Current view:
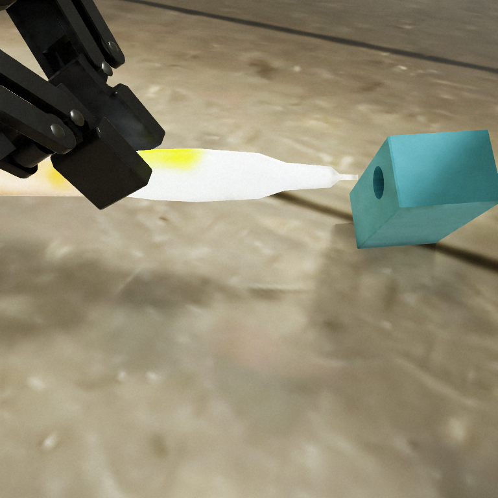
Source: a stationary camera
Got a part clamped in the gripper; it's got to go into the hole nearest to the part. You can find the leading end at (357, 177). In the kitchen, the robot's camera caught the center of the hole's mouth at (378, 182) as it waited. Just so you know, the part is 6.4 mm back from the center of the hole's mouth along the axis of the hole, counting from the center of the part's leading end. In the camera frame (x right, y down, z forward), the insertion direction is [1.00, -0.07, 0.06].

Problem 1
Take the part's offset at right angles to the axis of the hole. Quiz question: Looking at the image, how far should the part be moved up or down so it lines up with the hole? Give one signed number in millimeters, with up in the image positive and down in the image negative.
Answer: -1.9 mm
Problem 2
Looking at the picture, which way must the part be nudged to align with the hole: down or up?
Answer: Down
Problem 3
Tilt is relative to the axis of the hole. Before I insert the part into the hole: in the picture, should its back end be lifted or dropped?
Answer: Dropped
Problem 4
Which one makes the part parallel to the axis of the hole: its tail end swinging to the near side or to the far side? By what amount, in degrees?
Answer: Near side, 8 degrees
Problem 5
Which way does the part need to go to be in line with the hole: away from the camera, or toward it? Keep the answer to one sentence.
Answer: It needs to go away from the camera.
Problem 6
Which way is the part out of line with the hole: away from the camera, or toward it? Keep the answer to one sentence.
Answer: It is out of line toward the camera.
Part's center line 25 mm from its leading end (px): (270, 176)
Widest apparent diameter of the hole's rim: 33 px
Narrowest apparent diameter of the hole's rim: 11 px
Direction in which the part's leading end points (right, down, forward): [1.00, 0.02, -0.07]
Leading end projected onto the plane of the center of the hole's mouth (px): (379, 176)
